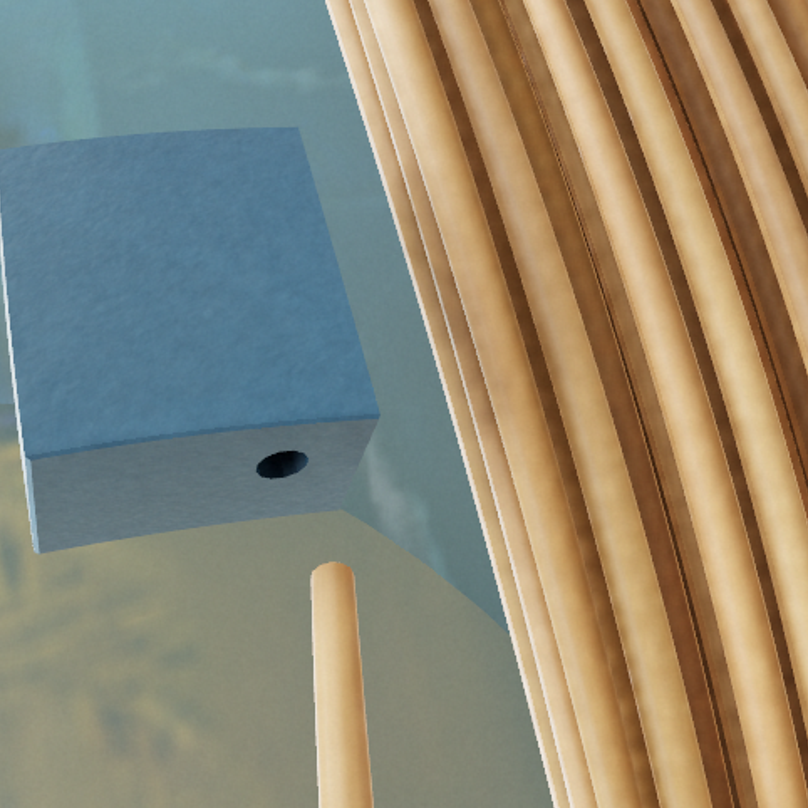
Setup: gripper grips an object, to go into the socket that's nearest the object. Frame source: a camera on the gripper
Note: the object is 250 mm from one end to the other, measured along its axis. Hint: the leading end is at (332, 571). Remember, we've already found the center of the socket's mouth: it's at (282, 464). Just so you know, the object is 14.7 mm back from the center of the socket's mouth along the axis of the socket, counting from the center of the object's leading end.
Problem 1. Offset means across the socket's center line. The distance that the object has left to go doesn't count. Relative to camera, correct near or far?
Near
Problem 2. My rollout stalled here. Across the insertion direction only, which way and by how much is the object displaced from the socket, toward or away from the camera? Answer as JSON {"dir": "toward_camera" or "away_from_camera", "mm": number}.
{"dir": "away_from_camera", "mm": 3.4}
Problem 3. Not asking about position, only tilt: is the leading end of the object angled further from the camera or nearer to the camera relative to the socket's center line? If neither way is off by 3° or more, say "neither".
further
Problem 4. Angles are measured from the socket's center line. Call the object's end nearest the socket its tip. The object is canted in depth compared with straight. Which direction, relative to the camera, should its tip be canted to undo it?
Toward the camera
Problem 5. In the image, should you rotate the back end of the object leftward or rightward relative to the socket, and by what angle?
Rightward, 8.0°
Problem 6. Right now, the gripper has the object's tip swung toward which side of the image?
Right
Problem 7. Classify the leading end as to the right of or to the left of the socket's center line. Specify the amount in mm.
2.9 mm right
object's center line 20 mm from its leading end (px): (339, 704)
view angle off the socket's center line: 59.7°
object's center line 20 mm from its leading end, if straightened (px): (368, 721)
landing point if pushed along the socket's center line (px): (307, 471)
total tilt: 18.8°
